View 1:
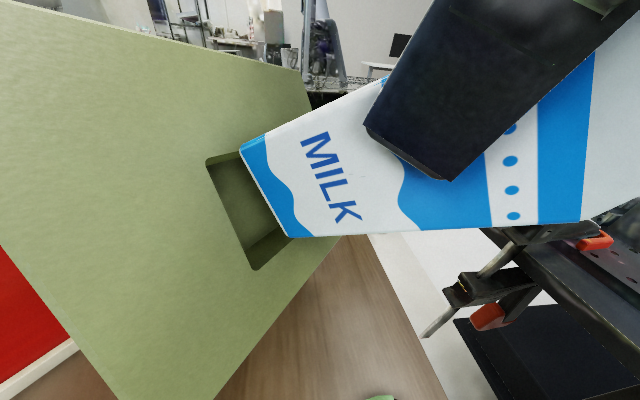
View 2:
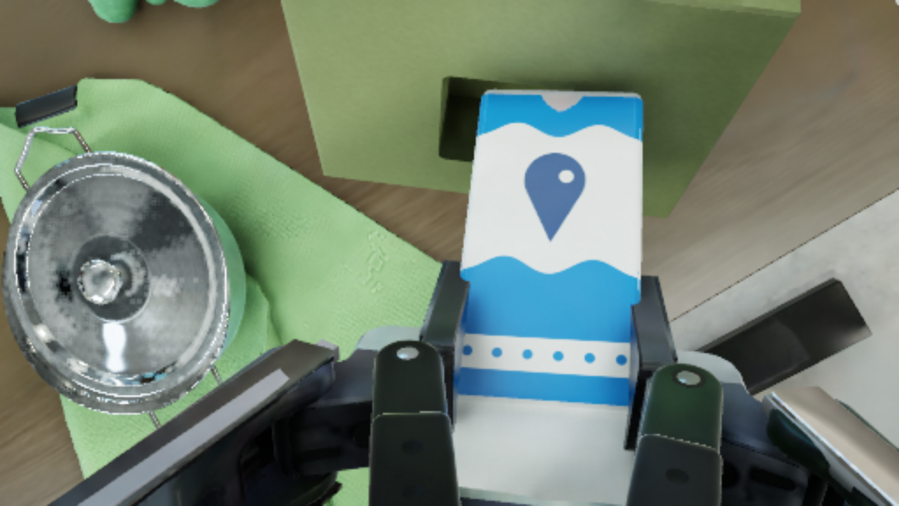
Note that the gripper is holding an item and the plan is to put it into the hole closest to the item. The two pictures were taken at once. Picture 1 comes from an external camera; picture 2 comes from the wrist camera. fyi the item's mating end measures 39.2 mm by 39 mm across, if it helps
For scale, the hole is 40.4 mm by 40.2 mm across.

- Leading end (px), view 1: [288, 176]
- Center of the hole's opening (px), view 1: [271, 197]
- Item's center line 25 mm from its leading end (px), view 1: [340, 162]
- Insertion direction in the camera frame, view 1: [-0.82, 0.14, 0.56]
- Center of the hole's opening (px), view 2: [513, 129]
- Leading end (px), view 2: [560, 129]
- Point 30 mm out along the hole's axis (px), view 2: [502, 228]
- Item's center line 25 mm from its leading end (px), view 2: [554, 214]
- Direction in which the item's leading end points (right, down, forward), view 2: [0.11, -0.91, 0.39]
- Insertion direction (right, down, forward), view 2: [0.12, -0.91, 0.40]
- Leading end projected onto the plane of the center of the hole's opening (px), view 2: [560, 123]
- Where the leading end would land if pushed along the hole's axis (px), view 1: [285, 176]
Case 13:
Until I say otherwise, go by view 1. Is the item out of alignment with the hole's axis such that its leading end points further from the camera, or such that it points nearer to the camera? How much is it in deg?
1 degree nearer
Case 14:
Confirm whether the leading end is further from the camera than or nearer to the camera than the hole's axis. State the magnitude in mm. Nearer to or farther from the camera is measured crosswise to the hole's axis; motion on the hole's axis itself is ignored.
11.1 mm further
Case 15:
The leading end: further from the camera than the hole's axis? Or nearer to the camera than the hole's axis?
Further
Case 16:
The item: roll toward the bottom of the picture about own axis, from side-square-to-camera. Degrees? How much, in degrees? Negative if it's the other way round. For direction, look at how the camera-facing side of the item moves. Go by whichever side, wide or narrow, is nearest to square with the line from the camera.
16
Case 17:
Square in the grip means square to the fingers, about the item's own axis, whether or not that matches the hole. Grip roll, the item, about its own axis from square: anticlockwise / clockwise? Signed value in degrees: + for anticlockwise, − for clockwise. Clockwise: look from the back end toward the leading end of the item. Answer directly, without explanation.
4
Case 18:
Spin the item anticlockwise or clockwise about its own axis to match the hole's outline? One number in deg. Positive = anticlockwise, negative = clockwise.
-10
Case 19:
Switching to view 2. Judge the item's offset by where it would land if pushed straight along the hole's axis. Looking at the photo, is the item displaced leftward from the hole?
No
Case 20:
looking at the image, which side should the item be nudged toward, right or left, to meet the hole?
left
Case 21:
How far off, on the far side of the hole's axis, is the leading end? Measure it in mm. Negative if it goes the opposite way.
-4.2
